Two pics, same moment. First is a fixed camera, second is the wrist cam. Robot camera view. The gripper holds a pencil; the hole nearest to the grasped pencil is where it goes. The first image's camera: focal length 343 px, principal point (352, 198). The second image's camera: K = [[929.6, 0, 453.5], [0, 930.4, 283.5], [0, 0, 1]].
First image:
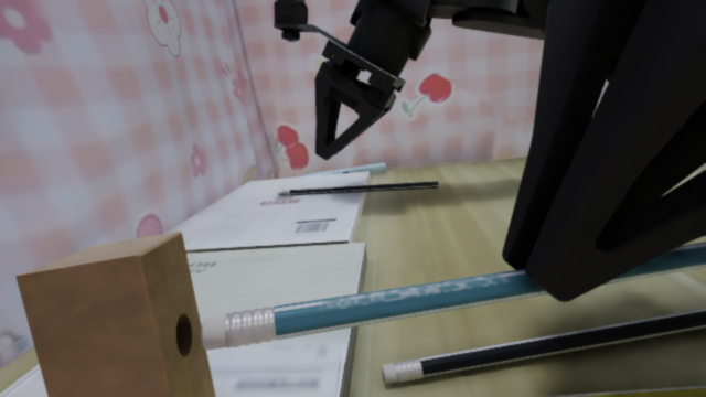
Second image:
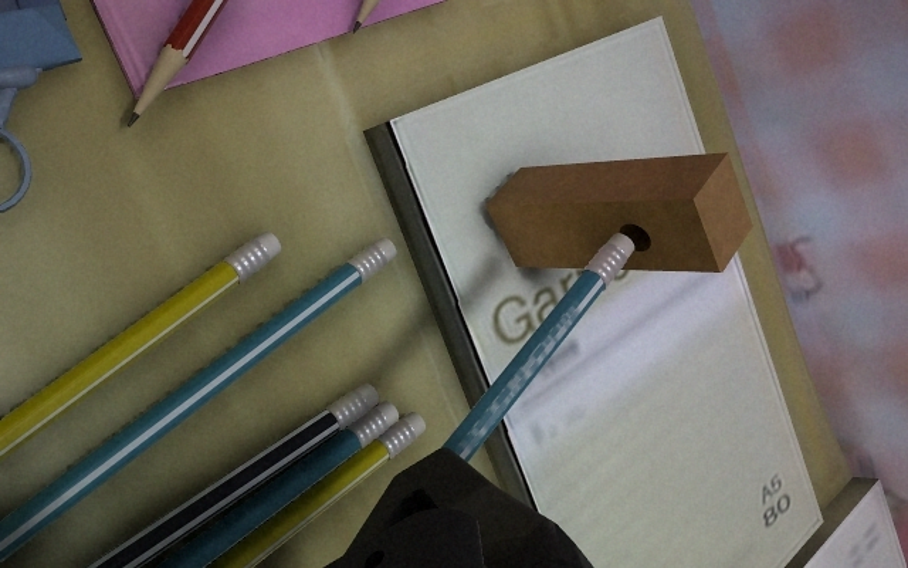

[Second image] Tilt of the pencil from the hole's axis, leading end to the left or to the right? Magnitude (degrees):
1° right
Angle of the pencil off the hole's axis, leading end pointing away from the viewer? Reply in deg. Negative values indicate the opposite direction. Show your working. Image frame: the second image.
If it were straight, the pencil would be seen about 49° from end-on
It's seen about 54° from end-on
Its back end leans 54 - 49 = 5° away from the viewer, so its leading end points toward the viewer
=> -5
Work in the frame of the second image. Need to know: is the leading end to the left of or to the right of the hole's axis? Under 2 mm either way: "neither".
neither
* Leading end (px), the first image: (203, 334)
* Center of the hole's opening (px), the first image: (184, 334)
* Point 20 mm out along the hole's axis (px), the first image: (276, 315)
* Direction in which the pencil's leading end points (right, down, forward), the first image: [-0.98, 0.09, -0.20]
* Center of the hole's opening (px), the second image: (635, 237)
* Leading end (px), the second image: (624, 241)
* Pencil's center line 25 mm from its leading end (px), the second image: (572, 307)
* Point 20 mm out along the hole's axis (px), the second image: (597, 285)
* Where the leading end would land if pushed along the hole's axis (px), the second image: (632, 231)
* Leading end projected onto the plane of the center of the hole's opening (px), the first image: (181, 339)
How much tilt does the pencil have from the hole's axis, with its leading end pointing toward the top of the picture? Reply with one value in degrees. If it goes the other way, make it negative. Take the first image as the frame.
3
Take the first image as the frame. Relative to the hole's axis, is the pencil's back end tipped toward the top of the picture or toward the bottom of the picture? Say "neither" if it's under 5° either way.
neither
